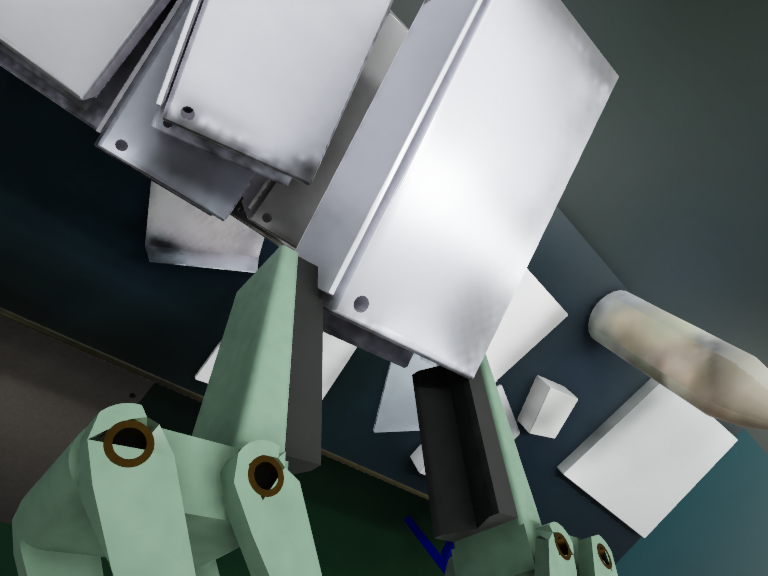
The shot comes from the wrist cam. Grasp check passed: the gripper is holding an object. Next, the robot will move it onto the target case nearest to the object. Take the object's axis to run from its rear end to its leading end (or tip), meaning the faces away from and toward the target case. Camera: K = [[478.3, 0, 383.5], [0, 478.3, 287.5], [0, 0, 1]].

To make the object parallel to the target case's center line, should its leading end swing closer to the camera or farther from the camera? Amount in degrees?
farther, 3.7°
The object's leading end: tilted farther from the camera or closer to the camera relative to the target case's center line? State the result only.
closer
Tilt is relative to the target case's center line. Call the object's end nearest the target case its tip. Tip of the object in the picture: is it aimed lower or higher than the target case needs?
lower
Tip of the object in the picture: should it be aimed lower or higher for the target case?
higher
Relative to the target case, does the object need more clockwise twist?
Yes.
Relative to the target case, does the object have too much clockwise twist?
No.
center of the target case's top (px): (361, 153)
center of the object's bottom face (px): (421, 182)
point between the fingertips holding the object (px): (373, 319)
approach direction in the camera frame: [-0.35, -0.39, 0.85]
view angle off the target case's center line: 19.8°
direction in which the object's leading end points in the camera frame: [-0.49, -0.19, 0.85]
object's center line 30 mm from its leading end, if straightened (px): (469, 206)
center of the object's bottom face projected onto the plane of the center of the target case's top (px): (361, 153)
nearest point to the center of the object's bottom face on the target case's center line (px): (421, 183)
